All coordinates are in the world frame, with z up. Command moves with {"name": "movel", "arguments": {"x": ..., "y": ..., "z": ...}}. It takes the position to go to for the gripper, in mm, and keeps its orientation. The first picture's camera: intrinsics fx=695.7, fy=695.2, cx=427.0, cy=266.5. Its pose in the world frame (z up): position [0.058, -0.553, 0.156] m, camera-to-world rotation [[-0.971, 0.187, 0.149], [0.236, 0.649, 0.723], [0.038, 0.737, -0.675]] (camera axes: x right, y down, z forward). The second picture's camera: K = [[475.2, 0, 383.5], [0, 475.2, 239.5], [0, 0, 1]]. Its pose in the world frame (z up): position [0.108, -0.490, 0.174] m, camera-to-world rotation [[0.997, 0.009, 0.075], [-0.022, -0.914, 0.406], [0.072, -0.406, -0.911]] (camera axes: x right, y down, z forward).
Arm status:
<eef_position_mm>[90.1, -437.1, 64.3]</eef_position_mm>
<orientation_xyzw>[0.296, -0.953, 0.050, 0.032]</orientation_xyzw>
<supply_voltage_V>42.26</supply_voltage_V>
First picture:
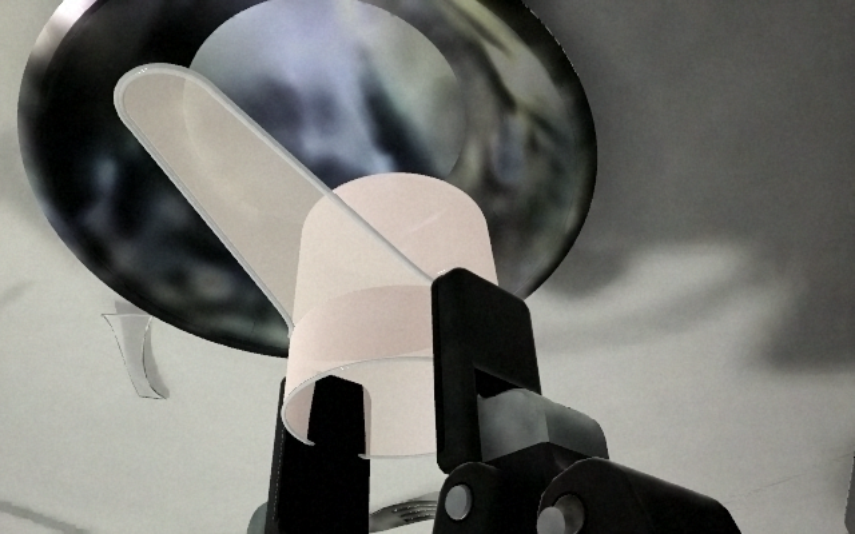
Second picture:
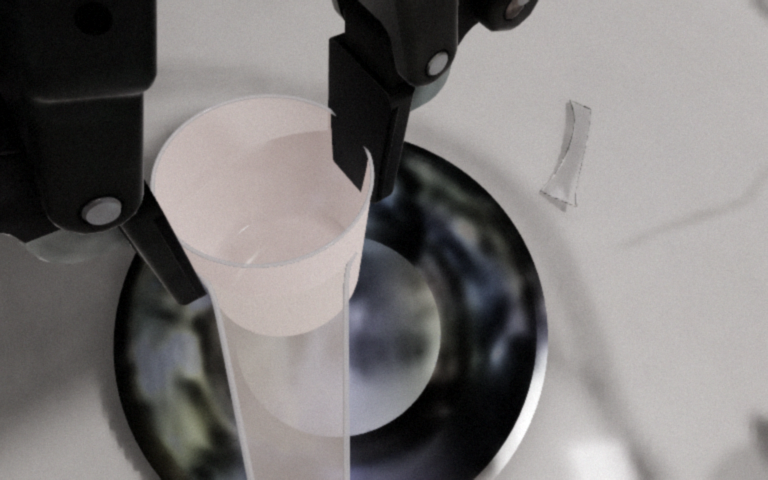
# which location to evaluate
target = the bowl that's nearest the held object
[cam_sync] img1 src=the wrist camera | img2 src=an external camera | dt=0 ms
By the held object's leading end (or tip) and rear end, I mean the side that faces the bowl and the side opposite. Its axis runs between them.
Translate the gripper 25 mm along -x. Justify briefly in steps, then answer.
Now at [90.1, -437.1, 64.3]
Move by [-25.0, 0.0, 0.0]
x: 90.1 - 25.0 = 65.1
y: -437.1 + 0.0 = -437.1
z: 64.3 + 0.0 = 64.3
Answer: {"name": "movel", "arguments": {"x": 65.1, "y": -437.1, "z": 64.3}}
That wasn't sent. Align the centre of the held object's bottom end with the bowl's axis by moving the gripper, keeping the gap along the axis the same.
{"name": "movel", "arguments": {"x": 106.0, "y": -446.8, "z": 64.3}}
